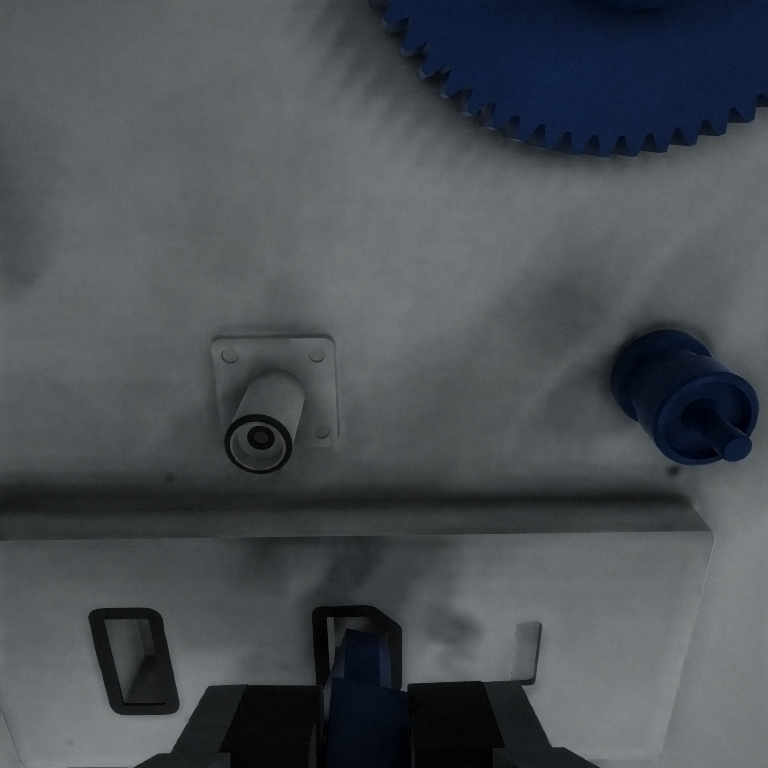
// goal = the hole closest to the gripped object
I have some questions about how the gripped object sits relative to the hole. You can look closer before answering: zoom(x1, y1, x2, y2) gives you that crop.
zoom(230, 498, 500, 768)
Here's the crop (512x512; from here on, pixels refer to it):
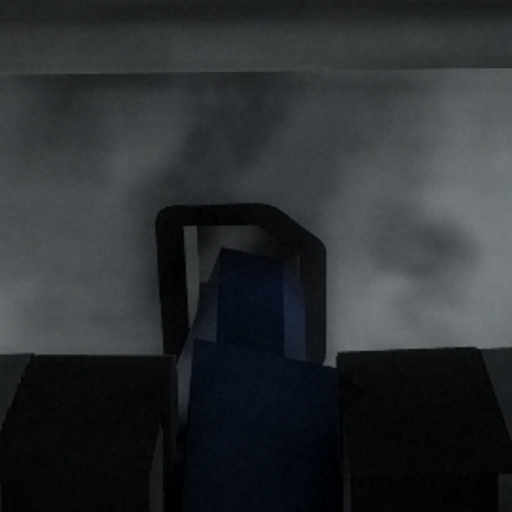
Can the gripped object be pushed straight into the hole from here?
Yes. It's lined up and straight, so push it straight in.
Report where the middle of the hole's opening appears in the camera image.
[242, 306]
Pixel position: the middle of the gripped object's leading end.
[238, 331]
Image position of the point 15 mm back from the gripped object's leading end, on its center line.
[232, 500]
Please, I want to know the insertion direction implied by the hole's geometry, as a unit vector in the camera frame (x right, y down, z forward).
[-0.01, -0.40, 0.92]
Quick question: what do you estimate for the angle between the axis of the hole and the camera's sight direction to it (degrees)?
47 degrees
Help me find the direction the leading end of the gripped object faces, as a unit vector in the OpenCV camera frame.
[-0.01, -0.40, 0.91]
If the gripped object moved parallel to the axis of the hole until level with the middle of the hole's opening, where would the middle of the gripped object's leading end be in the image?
[238, 310]
